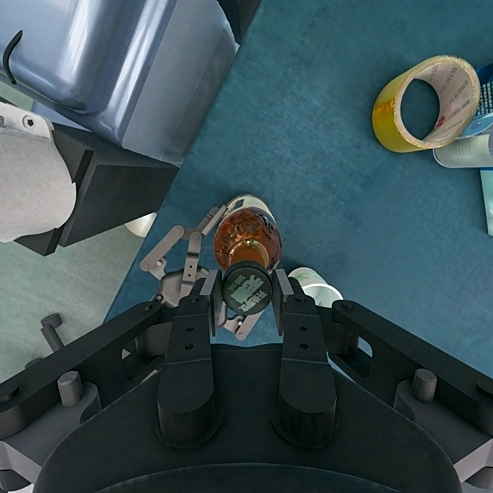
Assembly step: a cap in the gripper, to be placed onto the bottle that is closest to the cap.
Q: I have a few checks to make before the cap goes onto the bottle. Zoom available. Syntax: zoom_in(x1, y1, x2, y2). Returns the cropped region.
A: zoom_in(200, 220, 300, 320)
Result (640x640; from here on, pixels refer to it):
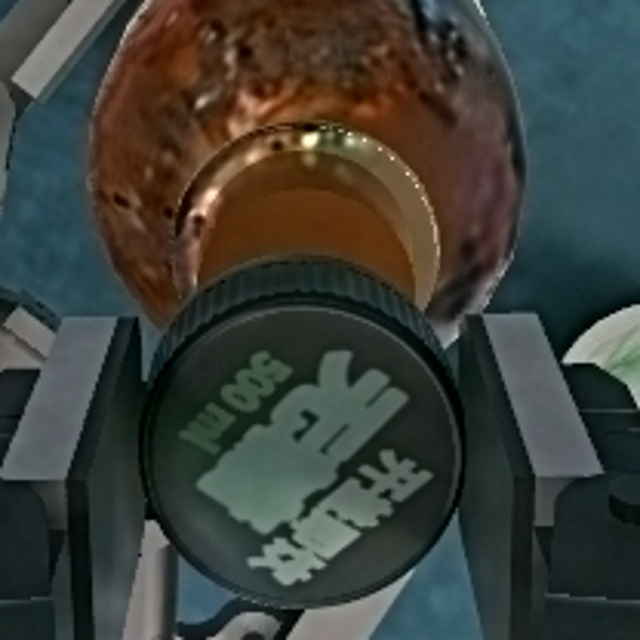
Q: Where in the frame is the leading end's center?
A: (299, 402)
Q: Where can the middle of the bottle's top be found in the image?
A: (305, 294)
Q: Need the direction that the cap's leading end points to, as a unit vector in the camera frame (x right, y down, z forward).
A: [0.00, -0.16, 0.99]
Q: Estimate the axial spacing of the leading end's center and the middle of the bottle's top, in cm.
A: 2.48 cm
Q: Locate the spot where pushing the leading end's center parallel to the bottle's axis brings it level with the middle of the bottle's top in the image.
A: (306, 314)
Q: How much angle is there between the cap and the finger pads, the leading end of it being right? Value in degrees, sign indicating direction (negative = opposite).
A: 0
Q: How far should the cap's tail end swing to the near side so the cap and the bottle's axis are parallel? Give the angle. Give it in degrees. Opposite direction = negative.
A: -7
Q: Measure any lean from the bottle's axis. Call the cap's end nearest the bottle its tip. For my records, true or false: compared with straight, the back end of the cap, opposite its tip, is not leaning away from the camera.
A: True
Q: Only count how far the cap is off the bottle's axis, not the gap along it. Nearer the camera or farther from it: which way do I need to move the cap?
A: Nearer the camera.
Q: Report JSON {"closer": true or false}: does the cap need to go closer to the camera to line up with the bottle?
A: {"closer": true}
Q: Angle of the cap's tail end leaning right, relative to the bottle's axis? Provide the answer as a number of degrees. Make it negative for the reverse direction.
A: 1
